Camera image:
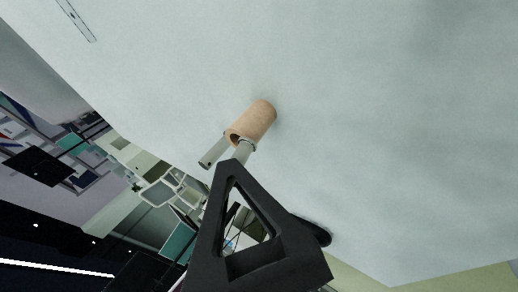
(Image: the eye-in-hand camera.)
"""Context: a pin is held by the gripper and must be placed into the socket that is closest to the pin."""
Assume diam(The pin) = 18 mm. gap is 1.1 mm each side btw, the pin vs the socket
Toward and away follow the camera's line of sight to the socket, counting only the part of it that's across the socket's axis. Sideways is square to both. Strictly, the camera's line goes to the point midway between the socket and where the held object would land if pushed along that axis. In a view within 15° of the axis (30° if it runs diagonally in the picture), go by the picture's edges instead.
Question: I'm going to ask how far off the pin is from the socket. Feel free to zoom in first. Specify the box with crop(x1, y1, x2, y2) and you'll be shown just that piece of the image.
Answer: crop(200, 80, 300, 180)
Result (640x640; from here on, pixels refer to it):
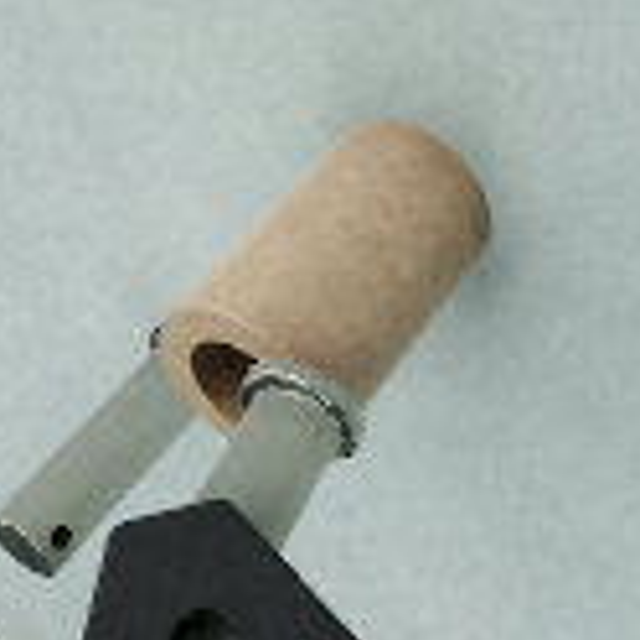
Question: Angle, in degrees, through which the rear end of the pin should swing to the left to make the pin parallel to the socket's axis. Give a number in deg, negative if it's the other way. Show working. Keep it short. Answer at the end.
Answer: Leading end at [307, 404]
10 mm back along its center line: [273, 462]
If it were straight, that would be at [264, 455]
The difference has a component of 11.2 px to the right
At about 7.71 px/mm, that's 11.2 / 7.71 = 1.5 mm
Its rear end leans asin(1.5 / 10) = 9° that way, so its leading end points to the left
Final answer: 9
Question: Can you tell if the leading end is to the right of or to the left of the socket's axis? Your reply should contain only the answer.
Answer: Right
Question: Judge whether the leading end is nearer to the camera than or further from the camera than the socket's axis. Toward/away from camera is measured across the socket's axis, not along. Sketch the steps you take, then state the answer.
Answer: Leading end at [307, 404], socket at [243, 392]
Gap along the axis ≈ 5.7 mm
Pushed straight in, it lands at [330, 376]
Its miss has a component of 68.5 px nearer to the camera
Scale that way ≈ 3.49 px/mm
Offset = 68.5 / 3.49 = 19.6 mm
Final answer: Nearer
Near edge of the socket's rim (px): [264, 365]
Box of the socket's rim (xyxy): [190, 340, 298, 440]
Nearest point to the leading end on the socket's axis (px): [221, 417]
